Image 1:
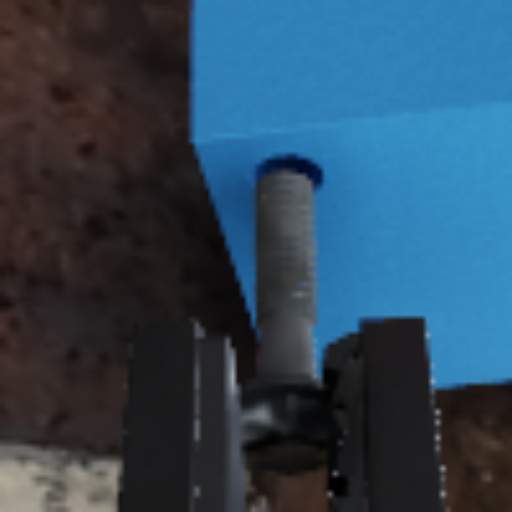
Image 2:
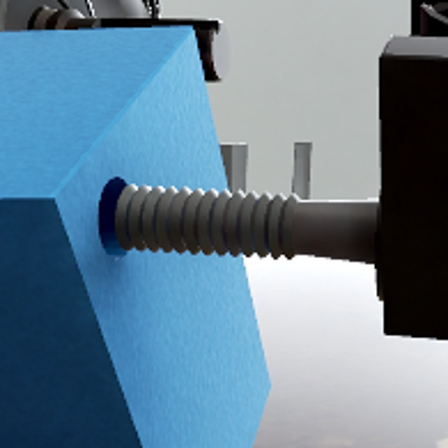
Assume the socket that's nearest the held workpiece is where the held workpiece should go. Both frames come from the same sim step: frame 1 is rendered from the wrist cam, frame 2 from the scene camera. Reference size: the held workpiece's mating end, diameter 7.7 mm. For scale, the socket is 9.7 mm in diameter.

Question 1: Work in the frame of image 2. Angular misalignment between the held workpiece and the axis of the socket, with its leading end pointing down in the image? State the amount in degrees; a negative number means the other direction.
-4
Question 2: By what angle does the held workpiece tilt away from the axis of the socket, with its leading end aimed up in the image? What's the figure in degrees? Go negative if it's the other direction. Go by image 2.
4
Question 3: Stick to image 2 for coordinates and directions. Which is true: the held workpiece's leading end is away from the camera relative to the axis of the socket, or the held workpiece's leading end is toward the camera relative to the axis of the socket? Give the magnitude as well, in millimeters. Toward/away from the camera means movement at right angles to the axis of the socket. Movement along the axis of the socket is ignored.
1 mm toward
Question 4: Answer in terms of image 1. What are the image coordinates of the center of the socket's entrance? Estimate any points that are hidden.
[287, 178]
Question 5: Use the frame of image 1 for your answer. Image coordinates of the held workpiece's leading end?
[283, 188]
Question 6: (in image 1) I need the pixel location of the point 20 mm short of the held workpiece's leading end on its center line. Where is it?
[286, 326]
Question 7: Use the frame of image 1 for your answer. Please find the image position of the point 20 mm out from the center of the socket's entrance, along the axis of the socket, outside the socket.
[293, 309]
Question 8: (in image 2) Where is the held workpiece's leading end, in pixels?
[130, 217]
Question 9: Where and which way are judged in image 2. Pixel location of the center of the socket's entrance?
[117, 218]
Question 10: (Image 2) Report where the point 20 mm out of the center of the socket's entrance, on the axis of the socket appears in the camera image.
[284, 217]
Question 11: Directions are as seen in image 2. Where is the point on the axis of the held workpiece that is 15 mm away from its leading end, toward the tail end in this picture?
[255, 225]
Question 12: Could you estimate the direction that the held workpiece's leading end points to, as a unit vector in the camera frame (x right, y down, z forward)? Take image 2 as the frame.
[-0.99, -0.06, 0.09]
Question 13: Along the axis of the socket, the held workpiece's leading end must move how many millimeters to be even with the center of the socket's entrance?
2 mm
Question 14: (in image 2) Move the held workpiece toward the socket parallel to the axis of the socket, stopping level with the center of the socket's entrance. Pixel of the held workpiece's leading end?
[115, 217]
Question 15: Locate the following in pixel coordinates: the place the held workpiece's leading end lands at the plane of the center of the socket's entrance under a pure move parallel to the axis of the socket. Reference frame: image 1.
[283, 177]
